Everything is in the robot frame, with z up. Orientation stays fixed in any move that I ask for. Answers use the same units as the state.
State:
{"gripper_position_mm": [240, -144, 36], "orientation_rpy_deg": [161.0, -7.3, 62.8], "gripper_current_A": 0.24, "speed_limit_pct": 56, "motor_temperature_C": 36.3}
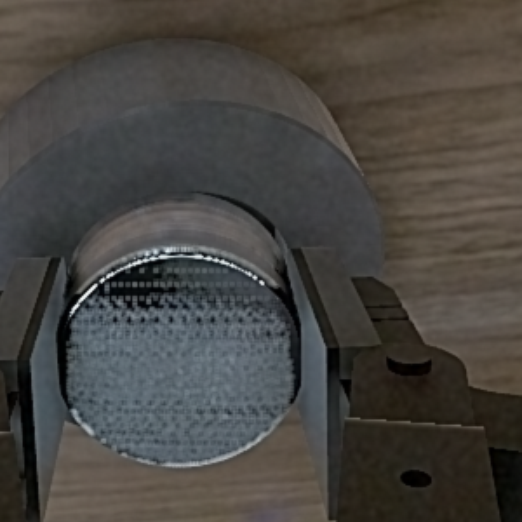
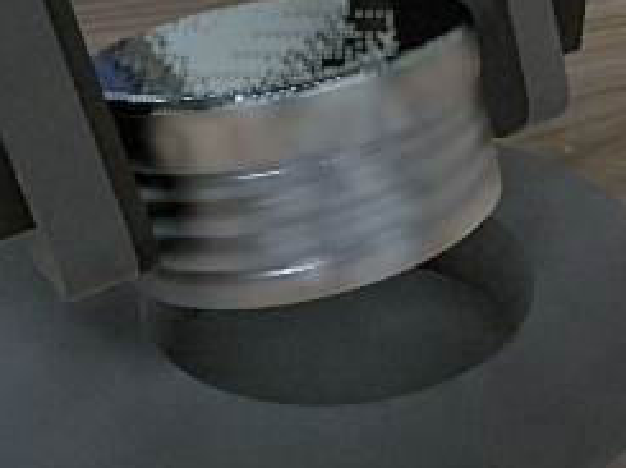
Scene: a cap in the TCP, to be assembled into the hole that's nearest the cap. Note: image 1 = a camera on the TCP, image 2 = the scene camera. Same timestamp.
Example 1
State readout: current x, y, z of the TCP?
[240, -144, 36]
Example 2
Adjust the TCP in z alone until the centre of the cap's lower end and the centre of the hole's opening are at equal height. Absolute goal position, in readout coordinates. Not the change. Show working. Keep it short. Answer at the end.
Now at [240, -144, 36]
Move by [0, 0, -6]
x: 240 + 0 = 240
y: -144 + 0 = -144
z: 36 - 6 = 30
=> [240, -144, 30]
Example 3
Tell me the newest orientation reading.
[161.0, -7.3, 62.8]
